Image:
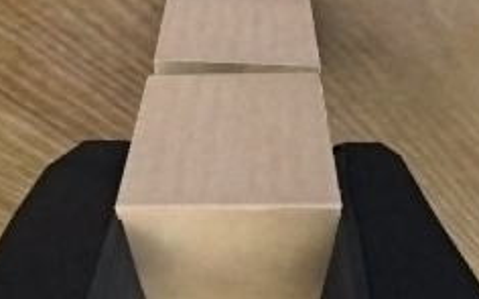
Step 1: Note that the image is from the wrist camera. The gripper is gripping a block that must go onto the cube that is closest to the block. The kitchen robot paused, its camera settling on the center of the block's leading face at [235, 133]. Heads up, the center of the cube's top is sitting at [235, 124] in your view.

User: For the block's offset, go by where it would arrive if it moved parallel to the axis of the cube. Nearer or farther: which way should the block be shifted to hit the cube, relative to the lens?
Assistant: Farther
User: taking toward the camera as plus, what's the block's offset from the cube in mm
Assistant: +2 mm
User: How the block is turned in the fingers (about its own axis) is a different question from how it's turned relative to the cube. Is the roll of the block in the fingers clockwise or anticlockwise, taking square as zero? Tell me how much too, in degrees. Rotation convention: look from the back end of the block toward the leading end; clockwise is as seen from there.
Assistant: anticlockwise, 2.3°
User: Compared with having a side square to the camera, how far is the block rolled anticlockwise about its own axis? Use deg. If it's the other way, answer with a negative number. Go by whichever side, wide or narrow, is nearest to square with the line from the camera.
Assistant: 2.8
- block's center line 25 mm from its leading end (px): [233, 246]
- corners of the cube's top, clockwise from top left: [152, 59], [322, 66], [301, 175], [165, 170]
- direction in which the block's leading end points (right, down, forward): [0.00, -0.73, 0.69]
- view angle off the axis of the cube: 44.2°
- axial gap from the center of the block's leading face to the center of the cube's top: 4 mm
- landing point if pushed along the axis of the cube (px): [236, 117]
